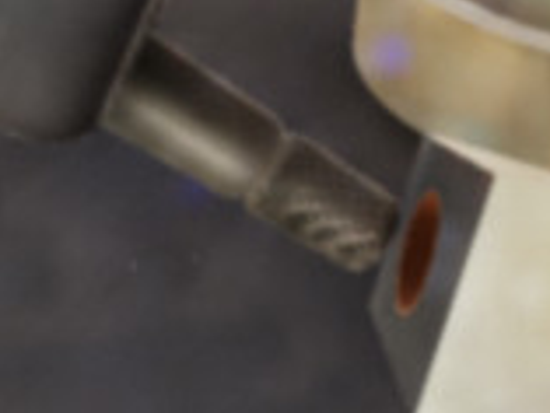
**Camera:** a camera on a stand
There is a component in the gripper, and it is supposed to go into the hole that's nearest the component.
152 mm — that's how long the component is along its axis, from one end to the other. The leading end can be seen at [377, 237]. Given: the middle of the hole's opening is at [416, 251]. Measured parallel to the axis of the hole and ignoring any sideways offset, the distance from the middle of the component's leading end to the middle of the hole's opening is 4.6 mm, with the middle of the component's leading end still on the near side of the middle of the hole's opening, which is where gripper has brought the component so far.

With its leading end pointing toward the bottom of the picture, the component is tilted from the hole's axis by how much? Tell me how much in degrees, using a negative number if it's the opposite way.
17

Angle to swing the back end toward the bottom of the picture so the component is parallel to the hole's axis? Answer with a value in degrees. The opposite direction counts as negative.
17

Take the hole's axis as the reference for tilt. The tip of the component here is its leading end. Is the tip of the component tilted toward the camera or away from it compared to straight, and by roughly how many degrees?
Away from the camera, 14°
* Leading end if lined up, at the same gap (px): [376, 241]
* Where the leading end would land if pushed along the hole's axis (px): [417, 247]
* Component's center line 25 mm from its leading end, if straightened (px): [120, 173]
